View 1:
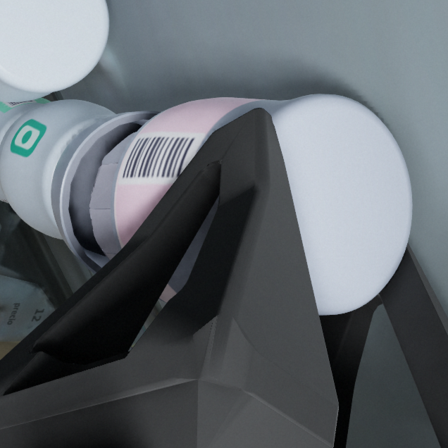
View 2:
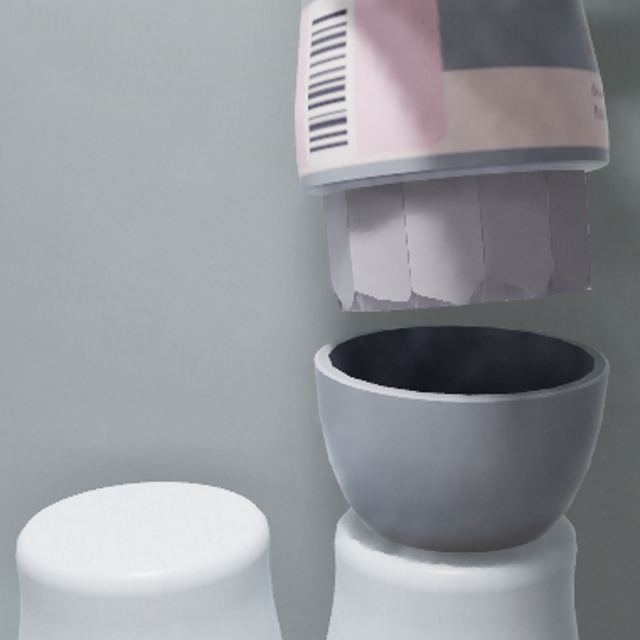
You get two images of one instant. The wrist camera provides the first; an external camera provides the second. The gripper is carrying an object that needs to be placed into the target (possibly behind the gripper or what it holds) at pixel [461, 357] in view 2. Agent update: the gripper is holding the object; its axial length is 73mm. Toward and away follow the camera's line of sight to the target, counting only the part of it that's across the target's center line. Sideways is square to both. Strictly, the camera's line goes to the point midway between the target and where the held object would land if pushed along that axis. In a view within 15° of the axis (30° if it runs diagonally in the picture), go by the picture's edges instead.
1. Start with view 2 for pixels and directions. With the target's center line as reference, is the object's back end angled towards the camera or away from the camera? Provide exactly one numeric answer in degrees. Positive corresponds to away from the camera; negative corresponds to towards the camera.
+10
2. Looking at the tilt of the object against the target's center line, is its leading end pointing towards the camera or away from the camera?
towards
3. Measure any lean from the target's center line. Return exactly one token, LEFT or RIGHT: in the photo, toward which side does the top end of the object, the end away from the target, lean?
LEFT
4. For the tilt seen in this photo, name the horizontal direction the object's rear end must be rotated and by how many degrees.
Right, 6°
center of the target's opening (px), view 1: (146, 200)
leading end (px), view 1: (161, 206)
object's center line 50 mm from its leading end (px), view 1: (271, 204)
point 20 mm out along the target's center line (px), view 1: (174, 211)
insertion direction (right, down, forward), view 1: [-0.43, -0.14, 0.89]
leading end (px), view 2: (464, 298)
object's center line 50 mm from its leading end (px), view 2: (440, 11)
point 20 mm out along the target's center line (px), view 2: (464, 247)
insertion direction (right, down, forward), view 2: [-0.02, 0.96, 0.29]
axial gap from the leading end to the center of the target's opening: 11 mm
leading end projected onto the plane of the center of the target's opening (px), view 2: (463, 357)
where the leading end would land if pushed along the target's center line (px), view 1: (147, 200)
